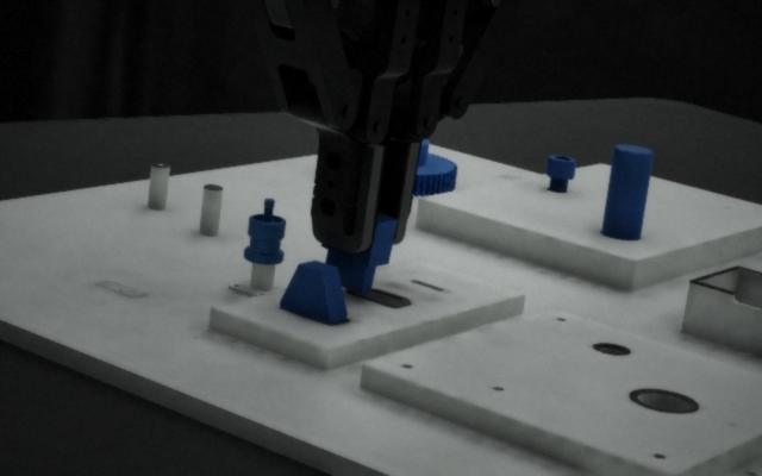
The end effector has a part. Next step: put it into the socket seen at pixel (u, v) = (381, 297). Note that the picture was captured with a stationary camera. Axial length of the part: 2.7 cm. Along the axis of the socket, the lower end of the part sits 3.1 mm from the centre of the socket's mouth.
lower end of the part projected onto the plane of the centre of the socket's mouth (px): [347, 293]
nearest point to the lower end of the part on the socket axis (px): [382, 288]
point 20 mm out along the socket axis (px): [388, 242]

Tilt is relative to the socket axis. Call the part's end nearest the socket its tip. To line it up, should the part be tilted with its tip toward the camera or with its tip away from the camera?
Tilt it 2.7° with its tip toward the camera.

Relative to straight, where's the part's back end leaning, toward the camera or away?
It's leaning toward the camera.
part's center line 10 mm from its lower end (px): [354, 258]
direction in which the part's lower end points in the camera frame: [-0.21, 0.93, 0.29]
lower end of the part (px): [348, 284]
